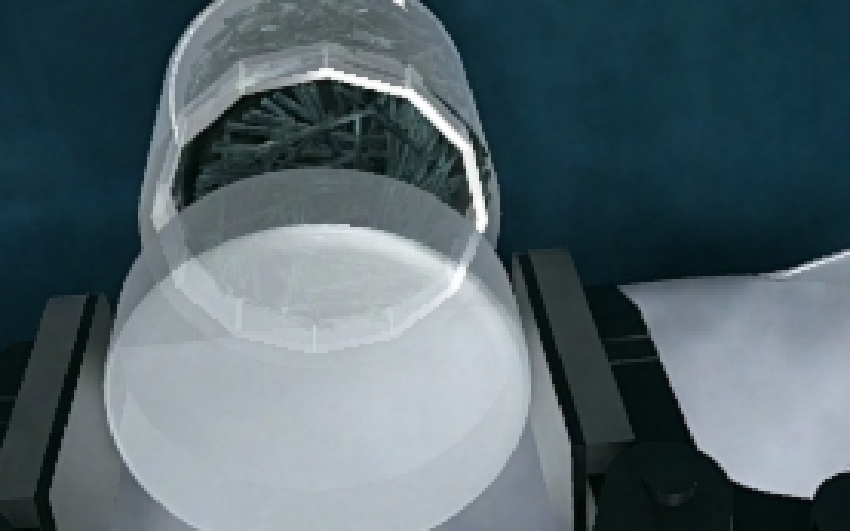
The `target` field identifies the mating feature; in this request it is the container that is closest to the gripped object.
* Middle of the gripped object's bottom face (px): [317, 339]
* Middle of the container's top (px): [320, 218]
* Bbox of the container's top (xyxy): [155, 72, 481, 350]
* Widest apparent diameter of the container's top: 327 px
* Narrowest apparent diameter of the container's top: 275 px
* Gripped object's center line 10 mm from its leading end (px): [318, 391]
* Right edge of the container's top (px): [485, 211]
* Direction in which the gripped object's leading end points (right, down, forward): [-0.03, -0.42, 0.91]
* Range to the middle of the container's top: 17.9 cm
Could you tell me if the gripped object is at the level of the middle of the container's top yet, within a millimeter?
No
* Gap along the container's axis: 15.4 mm
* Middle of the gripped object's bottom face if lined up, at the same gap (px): [323, 283]
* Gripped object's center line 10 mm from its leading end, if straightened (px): [319, 390]
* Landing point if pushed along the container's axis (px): [314, 271]
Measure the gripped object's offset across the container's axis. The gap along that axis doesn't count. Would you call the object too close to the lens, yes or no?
No
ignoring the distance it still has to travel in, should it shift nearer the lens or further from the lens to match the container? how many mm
nearer the lens, 9.1 mm
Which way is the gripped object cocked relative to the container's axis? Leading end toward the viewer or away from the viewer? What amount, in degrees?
1° toward
